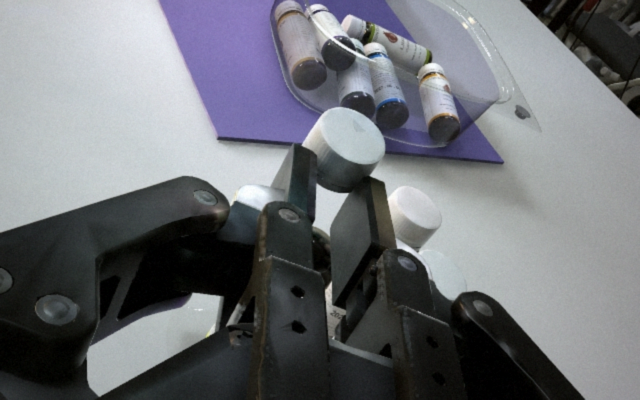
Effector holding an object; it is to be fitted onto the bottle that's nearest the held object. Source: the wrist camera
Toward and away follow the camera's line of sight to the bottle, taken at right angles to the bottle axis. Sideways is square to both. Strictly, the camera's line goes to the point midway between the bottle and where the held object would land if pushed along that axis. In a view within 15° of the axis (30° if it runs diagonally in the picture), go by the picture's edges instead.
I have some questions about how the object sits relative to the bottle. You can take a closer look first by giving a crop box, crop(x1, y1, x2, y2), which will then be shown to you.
crop(170, 90, 400, 320)
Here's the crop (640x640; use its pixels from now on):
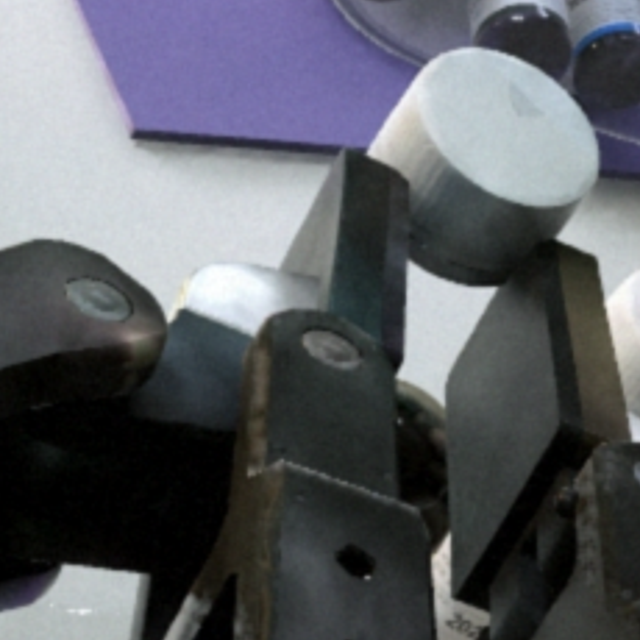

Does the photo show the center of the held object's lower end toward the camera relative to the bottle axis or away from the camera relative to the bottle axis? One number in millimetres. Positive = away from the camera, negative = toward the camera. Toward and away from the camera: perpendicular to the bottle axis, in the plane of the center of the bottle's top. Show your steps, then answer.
Bottom at (452, 205), bottle at (404, 430)
Gap along the axis ≈ 27.1 mm
Pushed straight on, it lands at (338, 365)
Its miss has a component of 12.8 px away from the camera
Scale that way ≈ 5.58 px/mm
Offset = 12.8 / 5.58 = 2.3 mm
Final answer: 2.3

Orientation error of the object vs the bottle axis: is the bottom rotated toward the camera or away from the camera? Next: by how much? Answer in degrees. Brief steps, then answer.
If it were straight, the object would be seen about 57° from end-on
It's seen about 47° from end-on
Its upper end leans 57 - 47 = 10° toward the camera, so its bottom points away from the camera
Final answer: 10 degrees away

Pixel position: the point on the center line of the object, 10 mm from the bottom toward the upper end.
(494, 147)

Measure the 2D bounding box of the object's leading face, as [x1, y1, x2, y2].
[359, 127, 541, 289]

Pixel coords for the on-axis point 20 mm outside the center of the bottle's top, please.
(491, 317)

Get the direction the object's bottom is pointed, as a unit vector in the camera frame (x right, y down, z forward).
[-0.42, 0.56, 0.72]

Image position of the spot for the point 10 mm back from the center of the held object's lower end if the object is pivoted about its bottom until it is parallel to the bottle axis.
(499, 139)

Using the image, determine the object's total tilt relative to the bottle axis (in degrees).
9
